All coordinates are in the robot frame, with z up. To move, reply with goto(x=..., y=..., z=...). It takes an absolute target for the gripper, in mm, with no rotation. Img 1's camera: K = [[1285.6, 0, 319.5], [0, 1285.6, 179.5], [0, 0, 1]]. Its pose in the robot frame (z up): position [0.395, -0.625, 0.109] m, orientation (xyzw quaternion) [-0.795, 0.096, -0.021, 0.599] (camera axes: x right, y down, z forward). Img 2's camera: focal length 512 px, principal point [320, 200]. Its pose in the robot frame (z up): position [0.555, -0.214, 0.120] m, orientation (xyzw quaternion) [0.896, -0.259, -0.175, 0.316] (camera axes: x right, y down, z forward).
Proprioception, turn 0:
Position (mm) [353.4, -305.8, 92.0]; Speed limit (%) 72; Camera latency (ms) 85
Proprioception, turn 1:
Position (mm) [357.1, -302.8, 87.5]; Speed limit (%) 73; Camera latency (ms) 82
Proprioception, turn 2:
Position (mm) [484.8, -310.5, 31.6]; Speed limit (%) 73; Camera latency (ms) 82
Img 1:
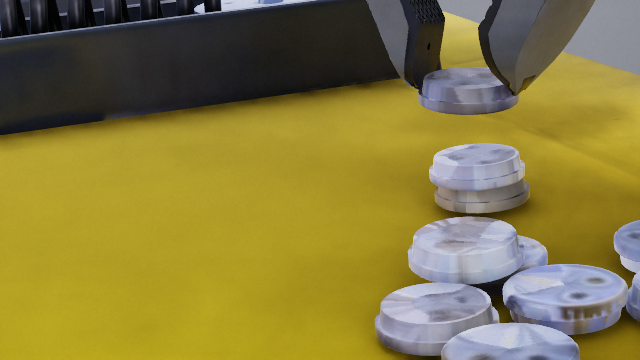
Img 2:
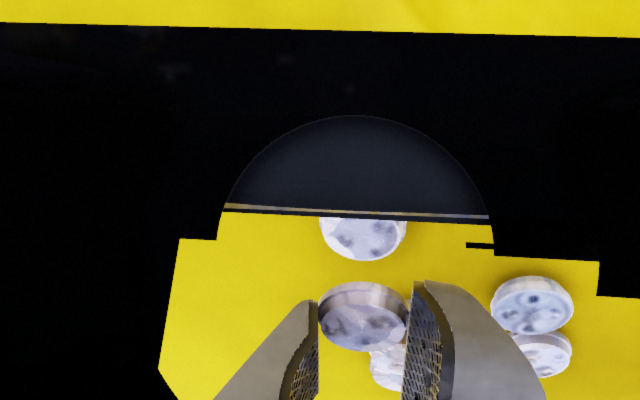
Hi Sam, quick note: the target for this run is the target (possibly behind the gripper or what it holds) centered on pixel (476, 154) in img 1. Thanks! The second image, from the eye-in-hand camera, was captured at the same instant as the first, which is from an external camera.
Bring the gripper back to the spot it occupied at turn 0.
goto(x=353.4, y=-305.8, z=92.0)
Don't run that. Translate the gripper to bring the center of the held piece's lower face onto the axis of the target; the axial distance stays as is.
goto(x=489.4, y=-299.1, z=31.6)
